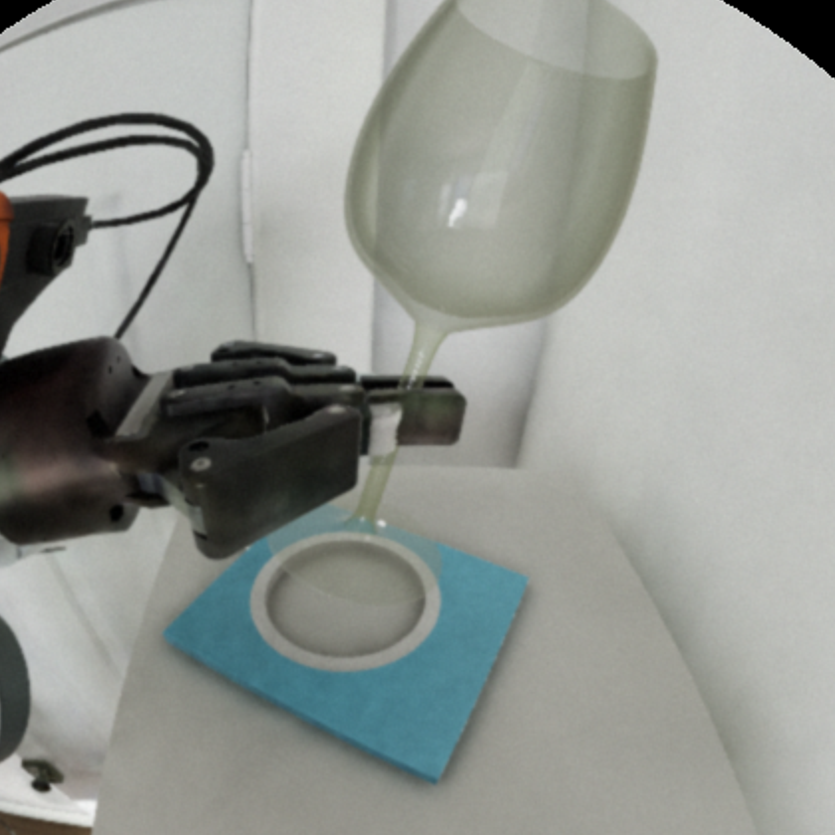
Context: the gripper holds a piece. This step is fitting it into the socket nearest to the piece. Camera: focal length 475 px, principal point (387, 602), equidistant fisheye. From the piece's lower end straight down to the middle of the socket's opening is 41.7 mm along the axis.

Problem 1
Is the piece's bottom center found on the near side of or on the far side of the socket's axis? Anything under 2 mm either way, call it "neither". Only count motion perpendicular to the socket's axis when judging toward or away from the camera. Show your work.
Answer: Bottom at (355, 542), socket at (345, 592)
Gap along the axis ≈ 41.7 mm
Pushed straight in, it lands at (355, 603)
Its miss has a component of 11.5 px to the near side
Scale that way ≈ 1.38 px/mm
Offset = 11.5 / 1.38 = 8.3 mm
=> Near side

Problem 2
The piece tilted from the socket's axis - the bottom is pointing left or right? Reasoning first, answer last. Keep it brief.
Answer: Bottom at (355, 542)
50 mm back along its center line: (388, 448)
If it were straight, that would be at (357, 446)
The difference has a component of 32.2 px right
At about 2.52 px/mm, that's 32.2 / 2.52 = 12.8 mm
Its tail end leans asin(12.8 / 50) = 15° that way, so its bottom points left
=> Left

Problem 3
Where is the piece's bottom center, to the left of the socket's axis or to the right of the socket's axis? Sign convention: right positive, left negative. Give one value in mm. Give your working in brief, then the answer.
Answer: Bottom at (355, 542), socket at (345, 592)
Gap along the axis ≈ 41.7 mm
Pushed straight in, it lands at (355, 603)
Its miss has a component of 10.1 px right
Scale that way ≈ 1.9 px/mm
Offset = 10.1 / 1.9 = 5.3 mm
=> 5.3

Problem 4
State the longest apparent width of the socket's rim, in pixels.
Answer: 160

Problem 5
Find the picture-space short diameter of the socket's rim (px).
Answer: 117

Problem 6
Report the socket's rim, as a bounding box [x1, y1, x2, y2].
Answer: [265, 540, 424, 657]

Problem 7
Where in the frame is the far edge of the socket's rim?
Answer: (345, 540)

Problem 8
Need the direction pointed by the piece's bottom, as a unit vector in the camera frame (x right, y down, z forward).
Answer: [-0.30, 0.68, 0.67]

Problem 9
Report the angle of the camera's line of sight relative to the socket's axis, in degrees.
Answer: 44
